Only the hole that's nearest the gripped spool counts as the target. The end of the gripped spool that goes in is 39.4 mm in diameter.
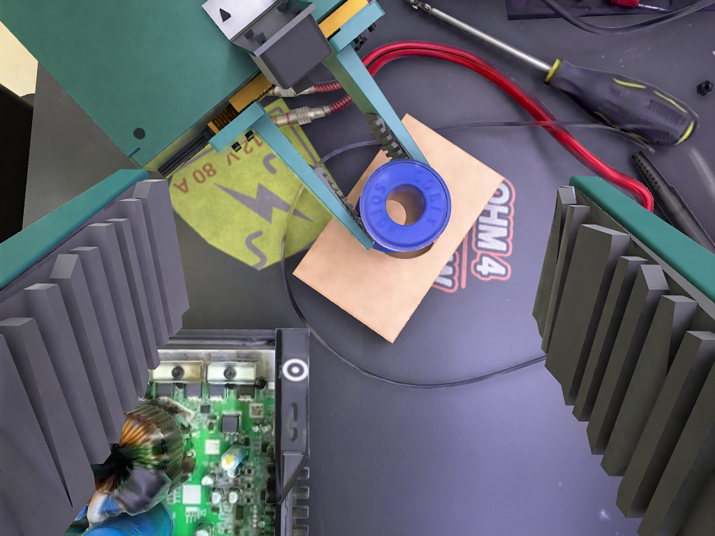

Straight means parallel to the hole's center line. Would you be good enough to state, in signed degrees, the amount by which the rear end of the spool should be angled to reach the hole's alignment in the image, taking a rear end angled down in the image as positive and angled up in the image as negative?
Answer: -8°
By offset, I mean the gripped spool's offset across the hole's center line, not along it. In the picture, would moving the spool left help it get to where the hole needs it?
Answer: No
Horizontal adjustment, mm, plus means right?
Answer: 9.1 mm
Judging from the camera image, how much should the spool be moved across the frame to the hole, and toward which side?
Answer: 9.1 mm toward the right
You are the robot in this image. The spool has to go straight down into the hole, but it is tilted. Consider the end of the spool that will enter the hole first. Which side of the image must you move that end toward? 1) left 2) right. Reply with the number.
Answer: 2
